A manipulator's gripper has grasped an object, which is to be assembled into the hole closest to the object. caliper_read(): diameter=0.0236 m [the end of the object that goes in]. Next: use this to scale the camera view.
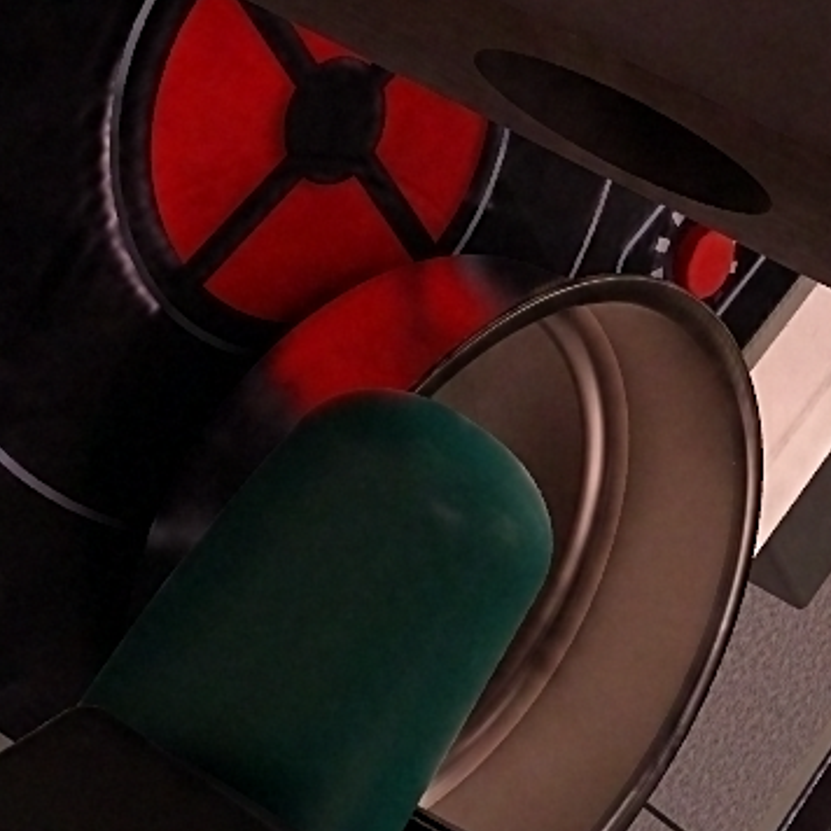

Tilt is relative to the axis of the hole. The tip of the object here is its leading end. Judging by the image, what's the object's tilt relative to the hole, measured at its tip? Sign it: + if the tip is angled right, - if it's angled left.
3°

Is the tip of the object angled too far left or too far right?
Too far right

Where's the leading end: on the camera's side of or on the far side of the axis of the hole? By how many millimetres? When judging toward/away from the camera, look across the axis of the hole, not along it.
far side, 1.9 mm

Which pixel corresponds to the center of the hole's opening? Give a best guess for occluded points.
[619, 134]

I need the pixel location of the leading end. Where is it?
[467, 418]

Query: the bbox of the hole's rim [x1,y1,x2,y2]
[473, 49, 772, 214]

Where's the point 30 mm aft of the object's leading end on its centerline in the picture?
[263, 756]

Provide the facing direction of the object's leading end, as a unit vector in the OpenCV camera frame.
[0.52, -0.85, 0.08]

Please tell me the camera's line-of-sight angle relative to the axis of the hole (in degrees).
78°

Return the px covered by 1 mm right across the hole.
12.9

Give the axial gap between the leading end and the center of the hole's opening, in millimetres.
25.0 mm

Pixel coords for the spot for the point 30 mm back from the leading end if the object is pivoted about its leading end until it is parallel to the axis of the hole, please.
[281, 767]

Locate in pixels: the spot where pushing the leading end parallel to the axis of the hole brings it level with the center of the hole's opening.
[617, 138]
